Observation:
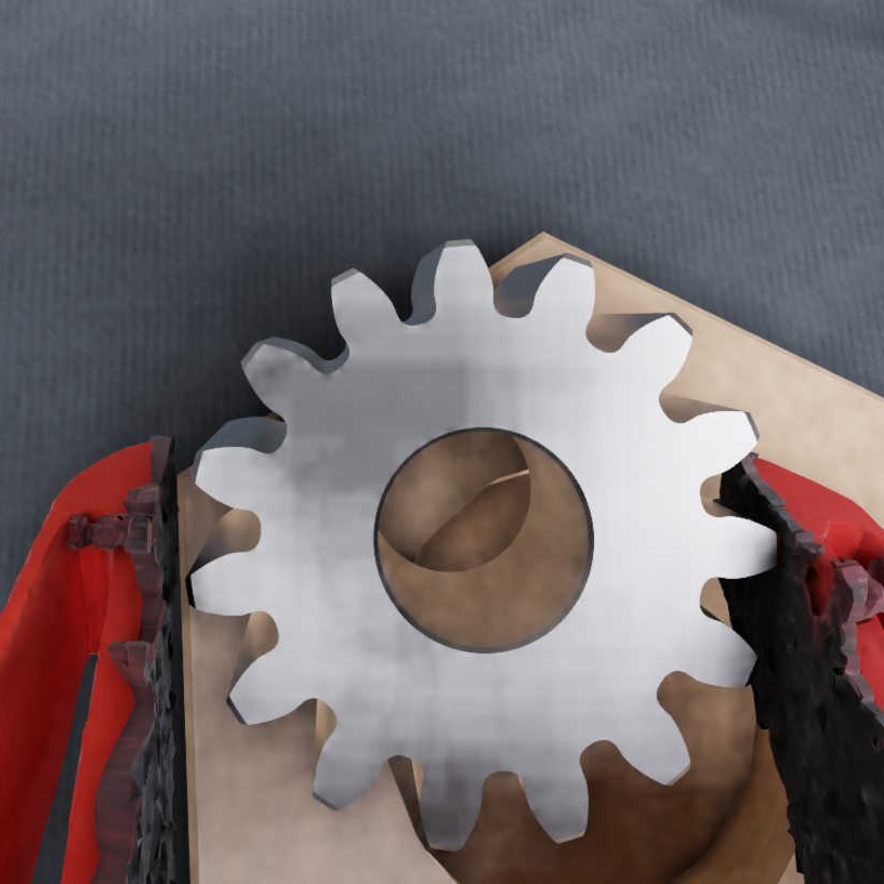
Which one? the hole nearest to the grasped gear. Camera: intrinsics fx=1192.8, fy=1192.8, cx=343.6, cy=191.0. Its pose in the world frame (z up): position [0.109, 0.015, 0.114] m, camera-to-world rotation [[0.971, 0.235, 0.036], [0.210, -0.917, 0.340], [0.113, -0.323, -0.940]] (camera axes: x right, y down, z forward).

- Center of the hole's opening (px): (608, 692)
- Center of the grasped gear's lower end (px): (448, 487)
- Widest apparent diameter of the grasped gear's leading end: 469 px
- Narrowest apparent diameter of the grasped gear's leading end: 454 px
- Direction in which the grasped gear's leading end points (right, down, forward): [-0.01, 0.11, 0.99]
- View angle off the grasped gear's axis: 10 degrees
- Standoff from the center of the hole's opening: 5.5 mm
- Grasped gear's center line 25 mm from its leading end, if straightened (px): (516, 456)
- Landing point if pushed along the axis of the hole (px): (437, 492)

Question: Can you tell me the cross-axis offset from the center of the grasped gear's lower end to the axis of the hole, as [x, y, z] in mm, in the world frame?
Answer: [19.0, -14.2, 0.0]

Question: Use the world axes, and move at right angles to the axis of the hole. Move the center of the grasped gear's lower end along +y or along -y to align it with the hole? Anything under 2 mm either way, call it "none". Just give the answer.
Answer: -y

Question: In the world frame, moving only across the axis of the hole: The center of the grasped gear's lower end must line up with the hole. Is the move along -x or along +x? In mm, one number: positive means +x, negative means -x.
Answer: 19.0

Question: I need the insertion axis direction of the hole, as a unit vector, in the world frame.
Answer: [0.00, 0.00, -1.00]

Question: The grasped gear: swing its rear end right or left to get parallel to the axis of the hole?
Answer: Right

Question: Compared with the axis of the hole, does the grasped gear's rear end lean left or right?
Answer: Left

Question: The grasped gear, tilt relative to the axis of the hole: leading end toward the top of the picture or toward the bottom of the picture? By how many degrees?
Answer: Up, 13 degrees

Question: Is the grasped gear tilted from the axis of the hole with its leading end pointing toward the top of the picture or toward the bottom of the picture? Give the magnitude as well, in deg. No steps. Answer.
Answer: Up, 13 degrees

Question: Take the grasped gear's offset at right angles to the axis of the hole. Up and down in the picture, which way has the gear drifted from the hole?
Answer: Up

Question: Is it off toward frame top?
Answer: Yes
